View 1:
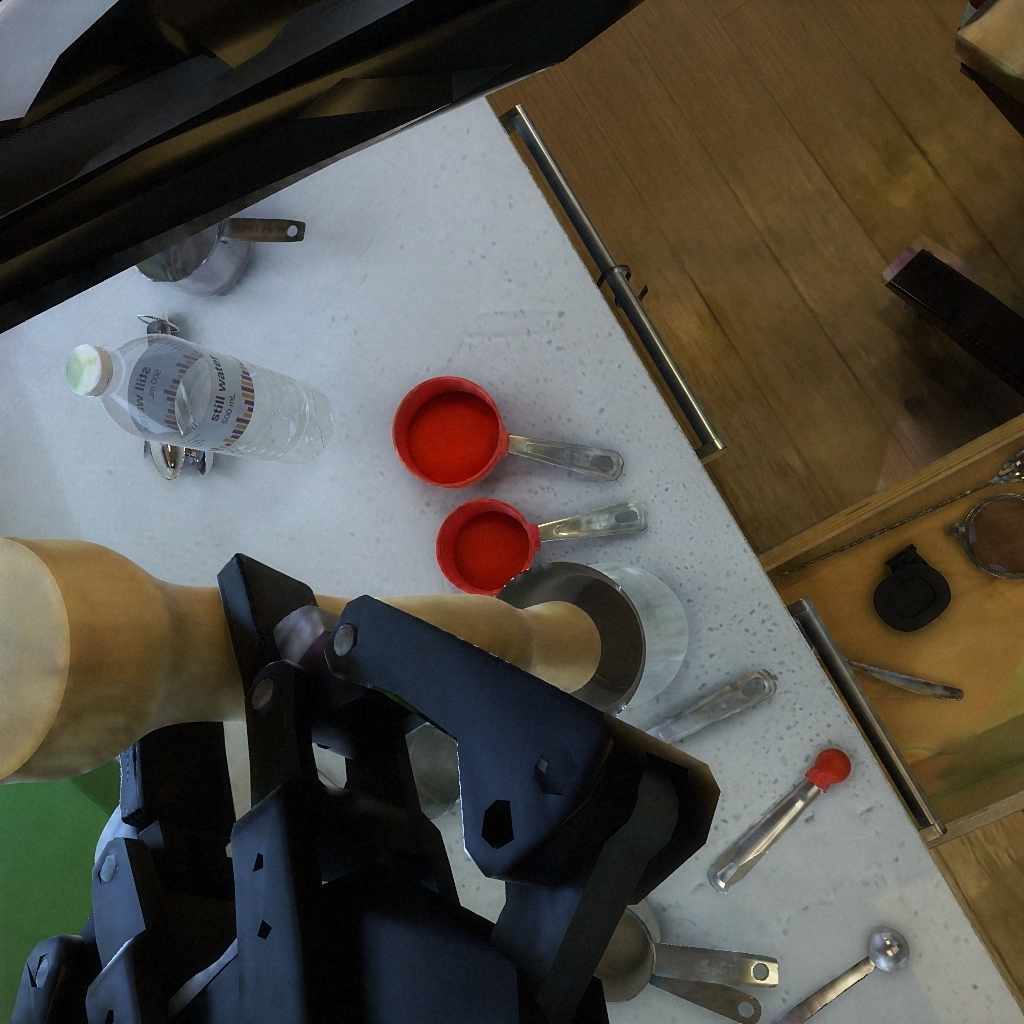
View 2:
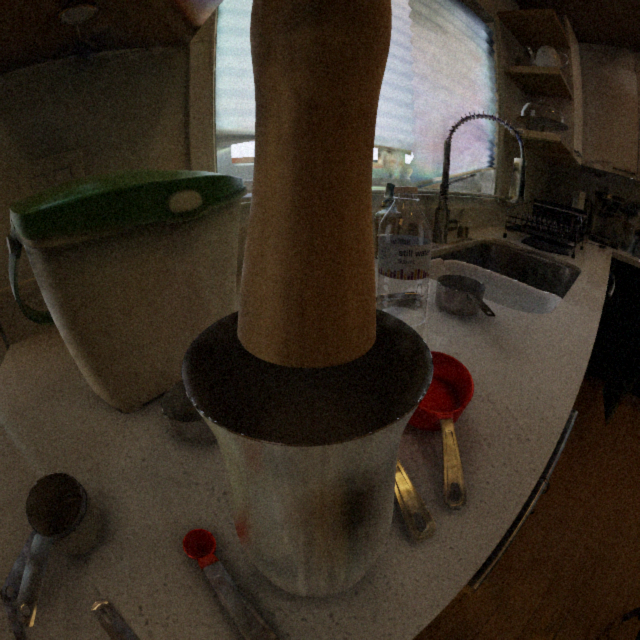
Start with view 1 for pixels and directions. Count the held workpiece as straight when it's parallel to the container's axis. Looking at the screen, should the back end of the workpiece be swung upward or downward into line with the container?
downward
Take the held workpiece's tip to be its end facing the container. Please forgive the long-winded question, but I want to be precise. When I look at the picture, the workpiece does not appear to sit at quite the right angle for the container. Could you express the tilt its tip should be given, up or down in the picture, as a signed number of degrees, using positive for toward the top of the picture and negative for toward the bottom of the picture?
+3.6°
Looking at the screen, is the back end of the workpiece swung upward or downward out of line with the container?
upward
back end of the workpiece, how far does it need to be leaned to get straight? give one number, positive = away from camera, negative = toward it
-1.9°
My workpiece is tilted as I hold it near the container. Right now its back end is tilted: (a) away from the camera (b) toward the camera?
a
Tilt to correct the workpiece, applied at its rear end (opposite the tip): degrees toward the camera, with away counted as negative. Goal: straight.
1.9°
